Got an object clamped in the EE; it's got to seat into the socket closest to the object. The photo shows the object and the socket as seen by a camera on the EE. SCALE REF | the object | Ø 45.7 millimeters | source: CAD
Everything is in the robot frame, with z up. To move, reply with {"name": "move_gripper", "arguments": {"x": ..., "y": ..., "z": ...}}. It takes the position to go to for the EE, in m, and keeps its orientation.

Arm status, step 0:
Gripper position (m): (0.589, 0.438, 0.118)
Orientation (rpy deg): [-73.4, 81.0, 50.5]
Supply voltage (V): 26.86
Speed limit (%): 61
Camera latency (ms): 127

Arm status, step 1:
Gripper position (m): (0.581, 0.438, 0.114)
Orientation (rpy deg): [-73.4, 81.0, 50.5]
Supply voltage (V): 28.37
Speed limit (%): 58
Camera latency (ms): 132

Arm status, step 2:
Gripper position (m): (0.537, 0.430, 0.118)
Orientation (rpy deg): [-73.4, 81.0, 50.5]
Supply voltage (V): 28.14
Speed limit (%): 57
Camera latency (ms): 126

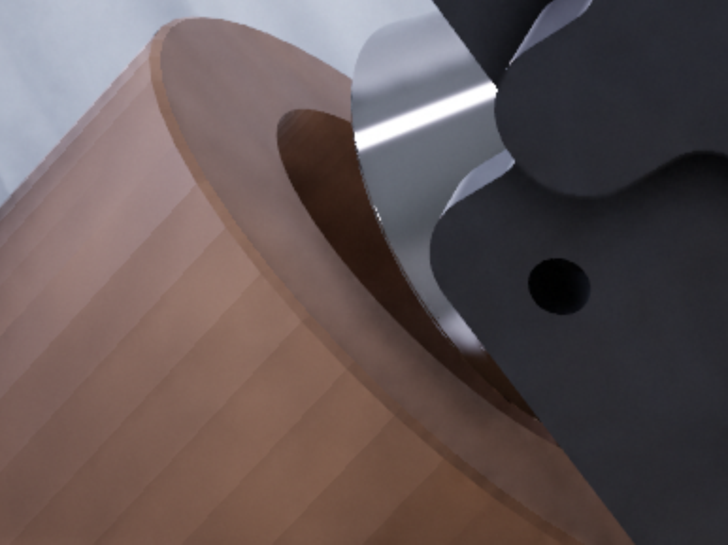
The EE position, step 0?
(0.589, 0.438, 0.118)
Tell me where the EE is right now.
(0.537, 0.430, 0.118)
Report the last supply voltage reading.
28.14 V
